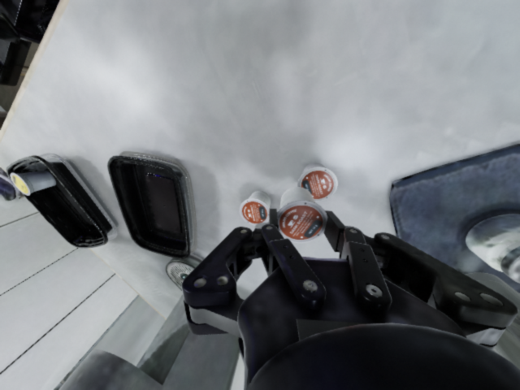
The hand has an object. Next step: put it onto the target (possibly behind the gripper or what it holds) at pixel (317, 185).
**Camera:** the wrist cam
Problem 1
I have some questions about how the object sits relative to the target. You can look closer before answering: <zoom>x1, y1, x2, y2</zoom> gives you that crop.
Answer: <zoom>230, 120, 350, 240</zoom>
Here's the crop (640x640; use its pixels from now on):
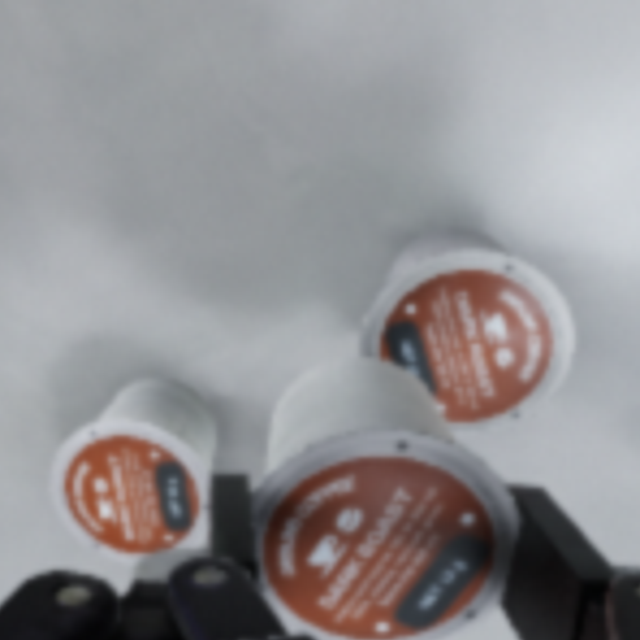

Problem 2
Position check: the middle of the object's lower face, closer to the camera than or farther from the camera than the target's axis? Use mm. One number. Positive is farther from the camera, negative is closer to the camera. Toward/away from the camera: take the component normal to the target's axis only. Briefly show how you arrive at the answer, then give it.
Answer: Leading end at (354, 430), target at (464, 350)
Gap along the axis ≈ 32.6 mm
Pushed straight on, it lands at (356, 370)
Its miss has a component of 10.3 px farther from the camera
Scale that way ≈ 3.66 px/mm
Offset = 10.3 / 3.66 = 2.8 mm
Answer: +2.8

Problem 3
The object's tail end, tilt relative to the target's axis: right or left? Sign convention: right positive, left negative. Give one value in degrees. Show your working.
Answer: Leading end at (354, 430)
30 mm back along its center line: (368, 506)
If it were straight, that would be at (350, 502)
The difference has a component of 16.8 px right
At about 5.24 px/mm, that's 16.8 / 5.24 = 3.2 mm
Its tail end leans asin(3.2 / 30) = 6° that way, so its leading end points left
Answer: +6

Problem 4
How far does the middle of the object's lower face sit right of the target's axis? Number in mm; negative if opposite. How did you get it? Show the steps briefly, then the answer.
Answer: Leading end at (354, 430), target at (464, 350)
Gap along the axis ≈ 32.6 mm
Pushed straight on, it lands at (356, 370)
Its miss has a component of 108.7 px left
Scale that way ≈ 4.12 px/mm
Offset = 108.7 / 4.12 = 26.4 mm
Answer: -26.4

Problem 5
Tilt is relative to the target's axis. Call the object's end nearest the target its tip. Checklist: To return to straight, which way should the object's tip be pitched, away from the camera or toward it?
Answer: The tip should be pitched 2° away from the camera.

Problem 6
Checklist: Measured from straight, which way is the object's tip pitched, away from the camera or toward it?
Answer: The tip is pitched 2° toward the camera.
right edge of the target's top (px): (560, 342)
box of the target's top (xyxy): [373, 265, 559, 429]
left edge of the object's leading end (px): (271, 440)
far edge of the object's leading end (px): (361, 498)
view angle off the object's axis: 30°
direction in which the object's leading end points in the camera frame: [0.10, -0.46, 0.88]
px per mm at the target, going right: 4.3
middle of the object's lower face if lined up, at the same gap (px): (477, 409)
